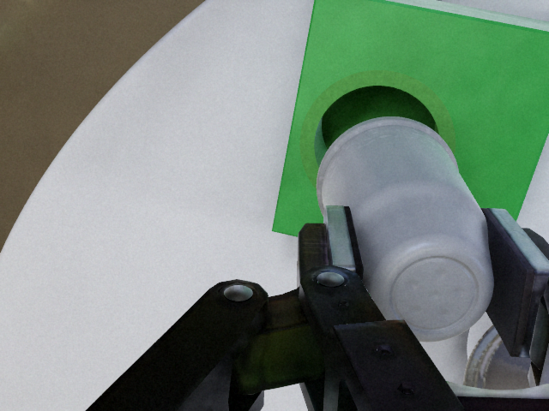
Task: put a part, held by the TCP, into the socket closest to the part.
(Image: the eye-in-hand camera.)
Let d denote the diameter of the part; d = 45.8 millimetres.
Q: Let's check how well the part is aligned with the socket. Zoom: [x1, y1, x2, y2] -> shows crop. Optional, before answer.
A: [239, 40, 549, 350]
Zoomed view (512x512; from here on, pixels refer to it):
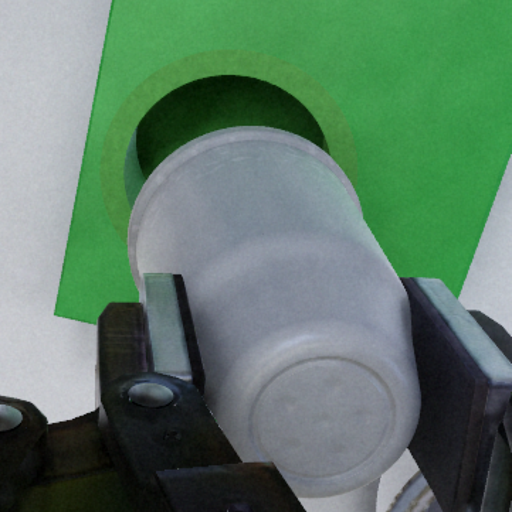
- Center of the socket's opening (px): (226, 176)
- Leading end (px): (242, 236)
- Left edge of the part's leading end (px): (126, 239)
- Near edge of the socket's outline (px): (229, 74)
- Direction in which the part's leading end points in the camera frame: [0.01, -0.38, 0.92]
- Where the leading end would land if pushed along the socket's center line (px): (242, 184)

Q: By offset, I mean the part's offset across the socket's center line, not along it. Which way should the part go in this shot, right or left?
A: It should go left.

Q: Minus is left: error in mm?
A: 4 mm

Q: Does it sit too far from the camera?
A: Yes.

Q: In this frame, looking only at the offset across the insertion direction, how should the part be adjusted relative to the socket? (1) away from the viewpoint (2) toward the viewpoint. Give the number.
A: 2

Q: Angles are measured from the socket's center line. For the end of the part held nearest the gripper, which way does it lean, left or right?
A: right

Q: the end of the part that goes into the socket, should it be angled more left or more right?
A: right
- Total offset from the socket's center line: 4 mm
